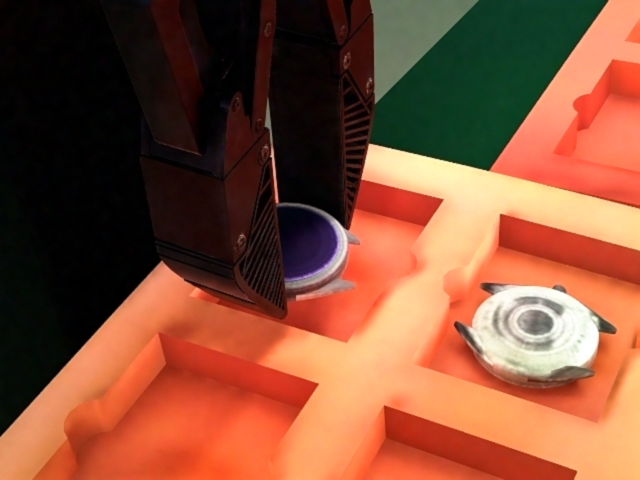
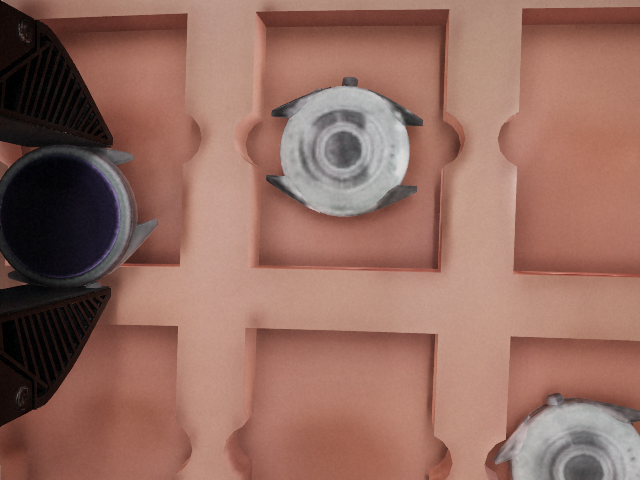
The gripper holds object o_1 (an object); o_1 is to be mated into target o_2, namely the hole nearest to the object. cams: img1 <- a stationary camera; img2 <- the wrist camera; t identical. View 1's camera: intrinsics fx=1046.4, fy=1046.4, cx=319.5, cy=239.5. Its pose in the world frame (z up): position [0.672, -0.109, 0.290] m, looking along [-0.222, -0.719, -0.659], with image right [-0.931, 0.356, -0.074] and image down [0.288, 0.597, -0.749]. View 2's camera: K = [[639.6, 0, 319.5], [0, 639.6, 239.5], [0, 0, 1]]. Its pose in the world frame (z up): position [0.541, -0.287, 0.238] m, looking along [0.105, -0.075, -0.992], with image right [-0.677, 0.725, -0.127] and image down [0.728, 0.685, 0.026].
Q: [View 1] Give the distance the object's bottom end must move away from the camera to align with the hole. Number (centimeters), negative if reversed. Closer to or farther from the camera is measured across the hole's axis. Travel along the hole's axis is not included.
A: 2.0
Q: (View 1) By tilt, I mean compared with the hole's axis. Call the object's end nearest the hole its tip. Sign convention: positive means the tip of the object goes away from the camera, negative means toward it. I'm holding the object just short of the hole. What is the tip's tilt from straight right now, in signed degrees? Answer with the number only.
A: 2.3
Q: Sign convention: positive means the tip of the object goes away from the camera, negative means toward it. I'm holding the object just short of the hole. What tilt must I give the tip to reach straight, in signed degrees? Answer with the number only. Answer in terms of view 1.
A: -2.3
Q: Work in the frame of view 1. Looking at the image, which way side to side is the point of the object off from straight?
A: Left
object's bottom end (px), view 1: [285, 263]
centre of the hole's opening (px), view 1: [322, 246]
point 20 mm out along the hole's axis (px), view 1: [318, 202]
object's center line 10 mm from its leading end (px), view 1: [285, 241]
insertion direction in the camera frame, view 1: [0.07, 0.75, 0.66]
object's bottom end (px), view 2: [74, 216]
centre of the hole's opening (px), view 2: [95, 142]
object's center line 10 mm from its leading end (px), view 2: [59, 216]
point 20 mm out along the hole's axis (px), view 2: [62, 133]
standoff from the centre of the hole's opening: 1.2 cm
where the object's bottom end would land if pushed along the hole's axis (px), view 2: [92, 217]
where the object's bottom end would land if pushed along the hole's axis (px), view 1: [289, 289]
